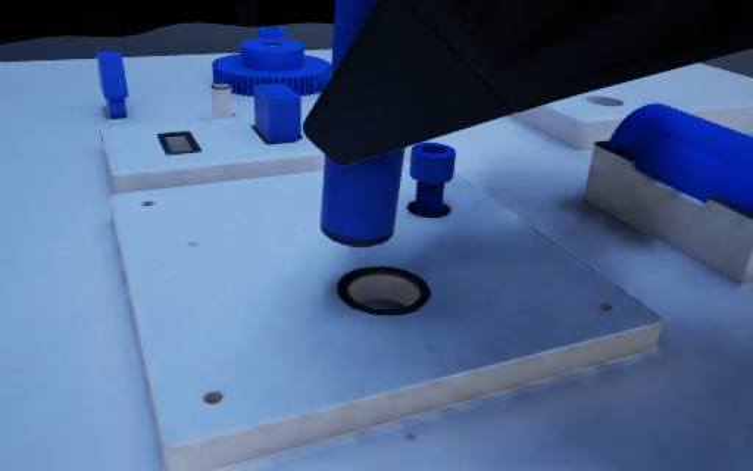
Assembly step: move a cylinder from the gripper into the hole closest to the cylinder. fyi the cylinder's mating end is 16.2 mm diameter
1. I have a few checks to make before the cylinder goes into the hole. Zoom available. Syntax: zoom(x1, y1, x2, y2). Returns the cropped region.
zoom(250, 120, 480, 350)
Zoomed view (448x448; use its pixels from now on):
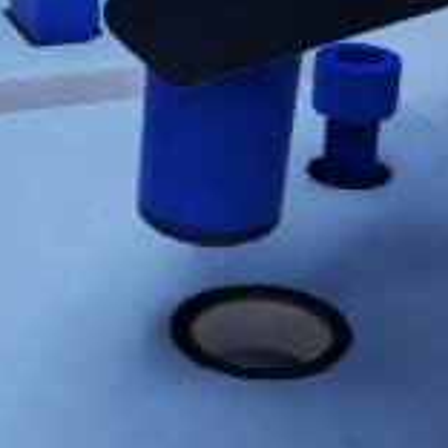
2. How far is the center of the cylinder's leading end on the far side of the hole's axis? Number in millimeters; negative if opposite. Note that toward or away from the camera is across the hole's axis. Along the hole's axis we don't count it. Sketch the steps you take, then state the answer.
Lower end at (208, 211), hole at (261, 329)
Gap along the axis ≈ 17.4 mm
Pushed straight in, it lands at (203, 344)
Its miss has a component of 17.5 px to the near side
Scale that way ≈ 4.42 px/mm
Offset = 17.5 / 4.42 = 4.0 mm
Answer: -4.0
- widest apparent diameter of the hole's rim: 142 px
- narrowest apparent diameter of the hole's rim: 73 px
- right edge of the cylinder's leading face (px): (280, 218)
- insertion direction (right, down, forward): [-0.05, 0.89, 0.45]
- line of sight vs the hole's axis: 59°
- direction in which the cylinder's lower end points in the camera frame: [-0.10, 0.86, 0.50]
